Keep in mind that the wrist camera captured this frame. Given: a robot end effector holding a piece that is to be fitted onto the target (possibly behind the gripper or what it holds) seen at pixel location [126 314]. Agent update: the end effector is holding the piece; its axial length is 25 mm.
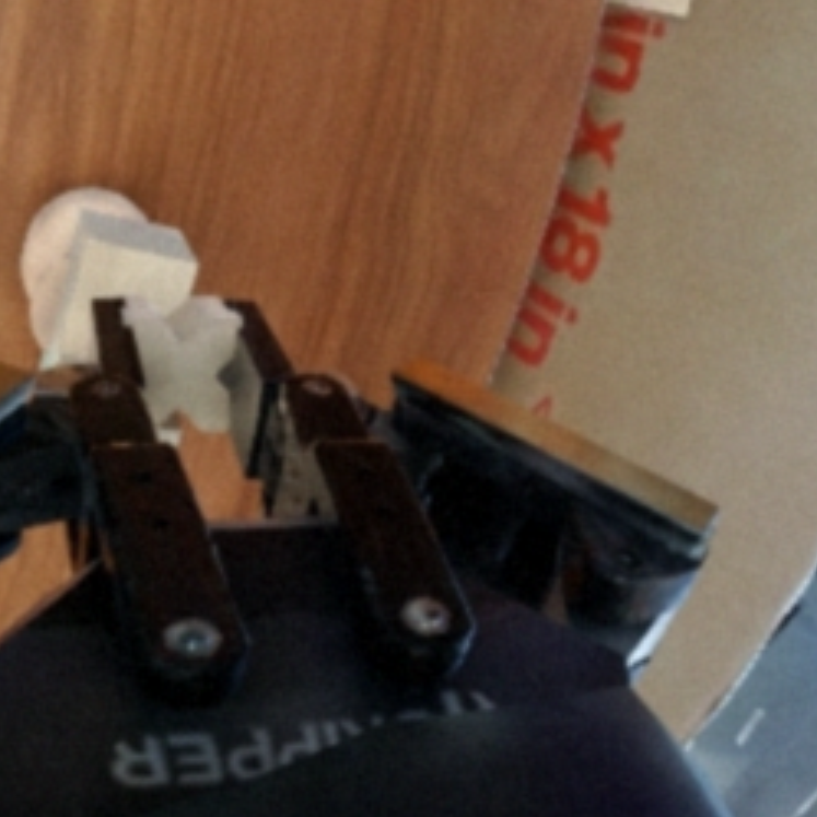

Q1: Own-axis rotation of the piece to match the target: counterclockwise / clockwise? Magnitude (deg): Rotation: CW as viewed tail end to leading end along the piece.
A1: Clockwise, 11°
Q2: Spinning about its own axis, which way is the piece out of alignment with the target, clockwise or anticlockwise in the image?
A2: It's out anticlockwise.
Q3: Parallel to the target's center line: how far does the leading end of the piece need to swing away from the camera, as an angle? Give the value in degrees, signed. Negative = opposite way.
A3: -12
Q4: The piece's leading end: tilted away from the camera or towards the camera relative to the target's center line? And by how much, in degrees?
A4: Away, 12°
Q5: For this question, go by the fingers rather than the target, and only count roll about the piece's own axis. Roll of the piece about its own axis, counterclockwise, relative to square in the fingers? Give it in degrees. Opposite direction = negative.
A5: 0
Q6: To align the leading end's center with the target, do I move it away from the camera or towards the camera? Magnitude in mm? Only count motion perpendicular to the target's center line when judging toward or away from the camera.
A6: Away, 1.0 mm
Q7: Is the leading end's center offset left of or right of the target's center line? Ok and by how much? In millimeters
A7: Right, 6.5 mm
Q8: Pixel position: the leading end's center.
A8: (162, 346)
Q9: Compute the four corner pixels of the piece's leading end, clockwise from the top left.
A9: (112, 293), (217, 295), (209, 397), (107, 396)
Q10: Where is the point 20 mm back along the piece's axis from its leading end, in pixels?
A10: (176, 369)
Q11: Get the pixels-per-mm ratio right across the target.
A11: 3.9
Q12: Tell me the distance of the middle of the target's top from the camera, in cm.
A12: 20.4 cm
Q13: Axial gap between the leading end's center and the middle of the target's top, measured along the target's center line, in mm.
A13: 24.1 mm
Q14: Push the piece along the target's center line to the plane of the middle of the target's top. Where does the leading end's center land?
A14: (150, 304)
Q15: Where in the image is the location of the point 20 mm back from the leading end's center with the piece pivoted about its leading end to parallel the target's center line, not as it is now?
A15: (174, 390)
